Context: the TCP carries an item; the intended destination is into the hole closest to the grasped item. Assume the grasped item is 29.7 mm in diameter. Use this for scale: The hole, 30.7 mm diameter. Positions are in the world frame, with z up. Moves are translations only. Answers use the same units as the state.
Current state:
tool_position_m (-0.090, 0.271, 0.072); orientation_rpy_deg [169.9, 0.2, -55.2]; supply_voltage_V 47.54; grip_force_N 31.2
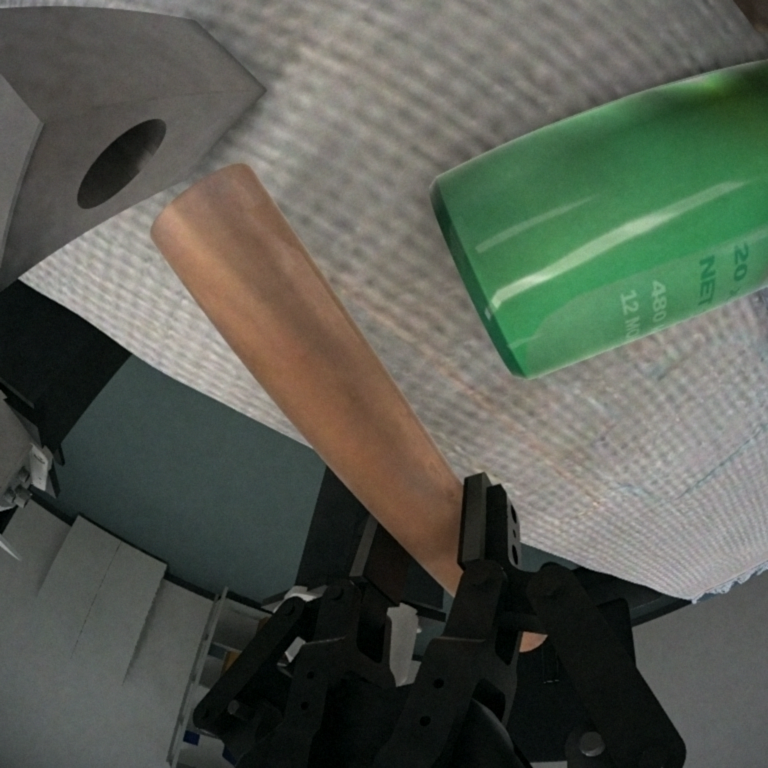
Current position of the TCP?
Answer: (-0.090, 0.271, 0.072)
